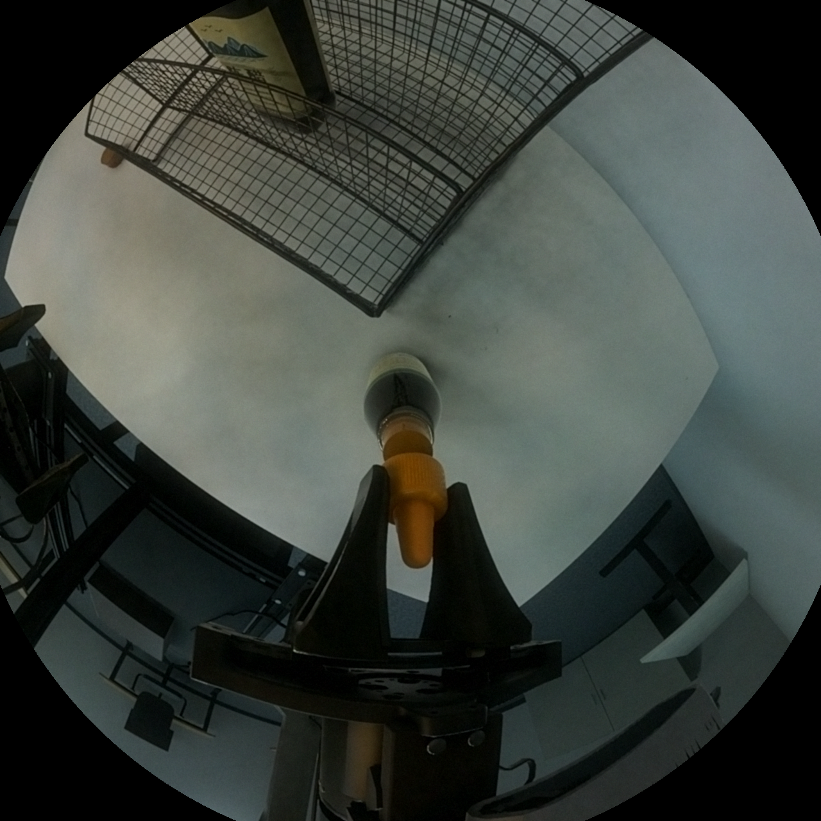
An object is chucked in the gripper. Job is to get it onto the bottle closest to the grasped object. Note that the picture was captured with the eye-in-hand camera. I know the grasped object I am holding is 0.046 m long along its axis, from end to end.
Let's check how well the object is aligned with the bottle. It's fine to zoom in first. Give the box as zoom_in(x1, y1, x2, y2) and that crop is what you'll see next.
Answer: zoom_in(300, 390, 540, 630)
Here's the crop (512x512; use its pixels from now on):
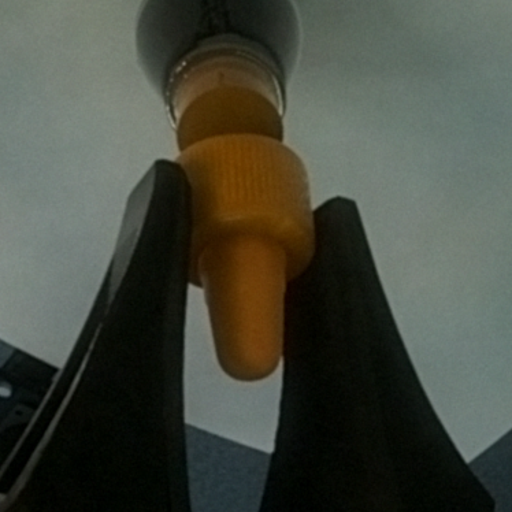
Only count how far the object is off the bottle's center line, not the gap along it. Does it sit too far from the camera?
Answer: Yes.
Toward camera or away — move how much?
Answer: 5 mm toward the camera.
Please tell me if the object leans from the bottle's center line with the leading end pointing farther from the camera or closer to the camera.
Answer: closer
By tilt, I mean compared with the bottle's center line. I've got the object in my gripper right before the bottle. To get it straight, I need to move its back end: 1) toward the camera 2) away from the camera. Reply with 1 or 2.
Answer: 1
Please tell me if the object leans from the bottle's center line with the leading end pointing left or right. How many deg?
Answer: right, 2 deg
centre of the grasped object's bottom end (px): (235, 182)
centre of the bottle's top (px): (230, 135)
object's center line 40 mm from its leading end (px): (248, 348)
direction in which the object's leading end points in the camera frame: [-0.06, -0.61, 0.79]
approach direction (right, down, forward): [-0.07, -0.33, 0.94]
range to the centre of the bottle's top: 15.3 cm
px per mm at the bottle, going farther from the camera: 3.8
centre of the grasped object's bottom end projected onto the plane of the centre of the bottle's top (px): (232, 152)
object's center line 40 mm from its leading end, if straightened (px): (251, 306)
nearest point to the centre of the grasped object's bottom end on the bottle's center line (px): (234, 165)
